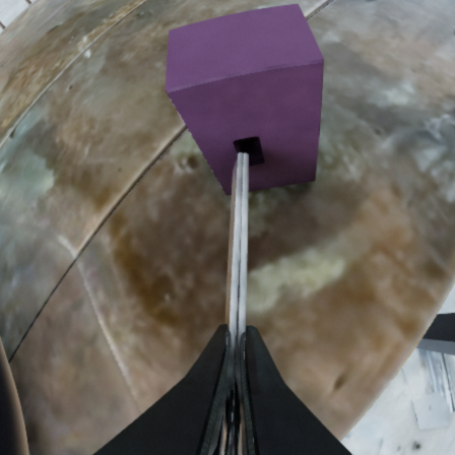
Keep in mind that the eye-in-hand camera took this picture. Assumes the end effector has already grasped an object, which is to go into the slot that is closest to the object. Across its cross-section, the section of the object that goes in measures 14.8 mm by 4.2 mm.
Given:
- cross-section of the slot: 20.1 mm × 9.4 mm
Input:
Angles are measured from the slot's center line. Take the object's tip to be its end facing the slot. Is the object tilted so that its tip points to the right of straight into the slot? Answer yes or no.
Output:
yes
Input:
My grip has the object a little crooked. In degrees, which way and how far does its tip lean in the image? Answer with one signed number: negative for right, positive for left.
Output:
-8°
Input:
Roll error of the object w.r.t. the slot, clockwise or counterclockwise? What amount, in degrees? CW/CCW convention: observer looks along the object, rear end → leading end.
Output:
Clockwise, 19 deg
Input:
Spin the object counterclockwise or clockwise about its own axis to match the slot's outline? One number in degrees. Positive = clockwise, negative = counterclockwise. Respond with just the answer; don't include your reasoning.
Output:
-19
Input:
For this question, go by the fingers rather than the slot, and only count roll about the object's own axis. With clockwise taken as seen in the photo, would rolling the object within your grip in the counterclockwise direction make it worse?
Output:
No
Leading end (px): (240, 162)
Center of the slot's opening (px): (249, 152)
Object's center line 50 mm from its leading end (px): (235, 299)
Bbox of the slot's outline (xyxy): [232, 135, 265, 167]
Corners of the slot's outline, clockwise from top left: (232, 140), (258, 135), (265, 163), (242, 167)
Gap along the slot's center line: 4 mm
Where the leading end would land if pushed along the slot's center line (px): (239, 153)
